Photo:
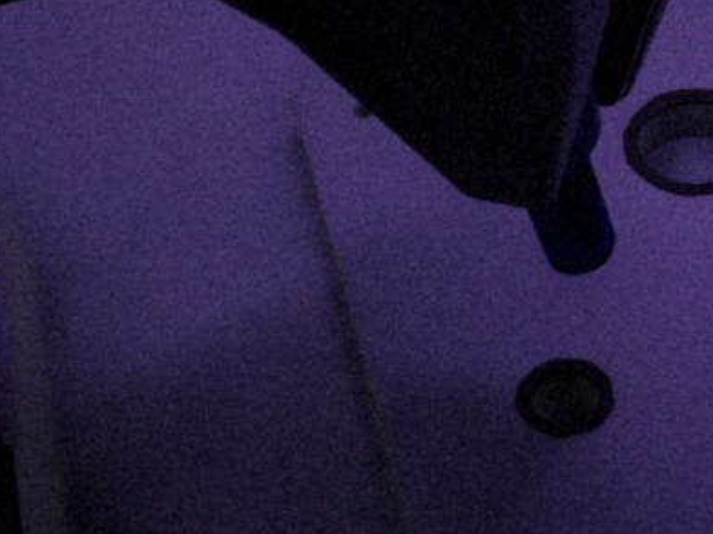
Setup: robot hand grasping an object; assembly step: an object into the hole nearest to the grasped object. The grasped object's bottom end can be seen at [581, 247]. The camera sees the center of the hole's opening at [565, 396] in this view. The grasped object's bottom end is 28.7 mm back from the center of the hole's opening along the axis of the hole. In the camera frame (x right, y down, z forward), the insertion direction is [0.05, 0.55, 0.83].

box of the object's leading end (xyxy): [545, 217, 617, 277]
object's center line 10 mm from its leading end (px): [562, 194]
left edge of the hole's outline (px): [531, 400]
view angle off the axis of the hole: 34°
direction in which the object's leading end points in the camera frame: [0.20, 0.47, 0.86]
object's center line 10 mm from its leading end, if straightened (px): [576, 187]
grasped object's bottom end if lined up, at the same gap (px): [549, 256]
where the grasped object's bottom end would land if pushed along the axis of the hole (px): [592, 387]

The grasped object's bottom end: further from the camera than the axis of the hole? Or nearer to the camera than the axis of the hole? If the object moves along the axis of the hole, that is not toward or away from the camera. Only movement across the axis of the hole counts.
further

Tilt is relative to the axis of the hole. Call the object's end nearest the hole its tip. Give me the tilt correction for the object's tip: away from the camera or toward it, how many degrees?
Toward the camera, 4°

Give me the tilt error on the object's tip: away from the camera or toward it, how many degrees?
Away from the camera, 4°

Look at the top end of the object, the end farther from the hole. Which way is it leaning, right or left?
Left

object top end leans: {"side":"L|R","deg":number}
{"side":"L","deg":9}
